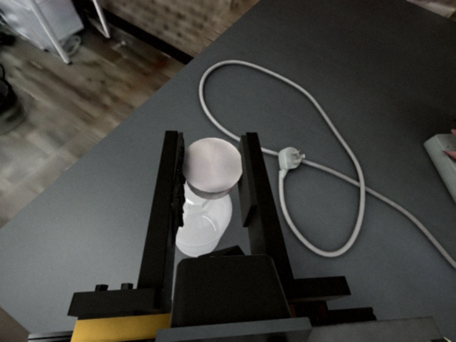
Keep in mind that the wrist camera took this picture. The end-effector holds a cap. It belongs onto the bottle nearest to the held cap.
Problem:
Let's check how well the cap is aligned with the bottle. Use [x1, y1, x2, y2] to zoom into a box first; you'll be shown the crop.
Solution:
[150, 150, 260, 260]
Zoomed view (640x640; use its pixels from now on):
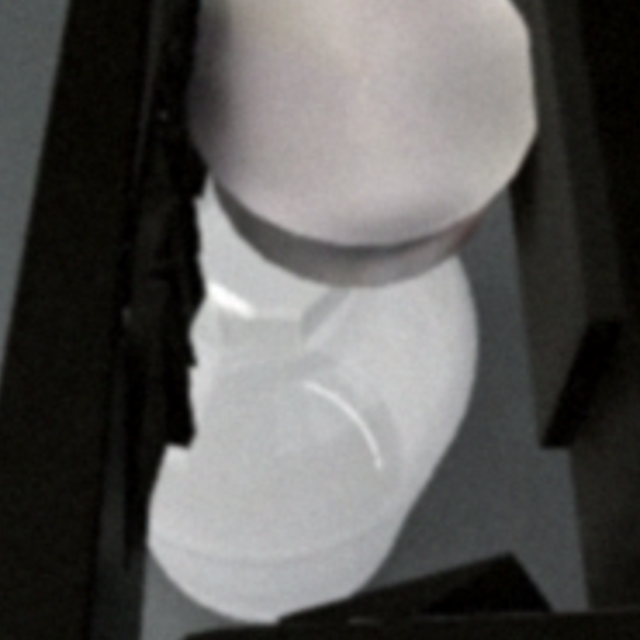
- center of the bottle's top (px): (260, 225)
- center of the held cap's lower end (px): (356, 148)
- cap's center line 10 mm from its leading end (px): (360, 107)
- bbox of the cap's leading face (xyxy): [208, 22, 502, 288]
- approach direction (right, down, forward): [-0.11, 0.43, 0.90]
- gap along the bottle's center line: 32.1 mm
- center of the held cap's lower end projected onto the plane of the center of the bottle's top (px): (345, 250)
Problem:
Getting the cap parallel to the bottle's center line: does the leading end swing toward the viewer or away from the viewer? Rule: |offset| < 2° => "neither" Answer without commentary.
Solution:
neither
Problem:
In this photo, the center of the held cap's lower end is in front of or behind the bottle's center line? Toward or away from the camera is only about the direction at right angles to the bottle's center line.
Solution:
in front
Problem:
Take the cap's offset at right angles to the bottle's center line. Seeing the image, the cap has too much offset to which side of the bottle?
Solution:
The right
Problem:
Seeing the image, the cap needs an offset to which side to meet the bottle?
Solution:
The left
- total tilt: 1°
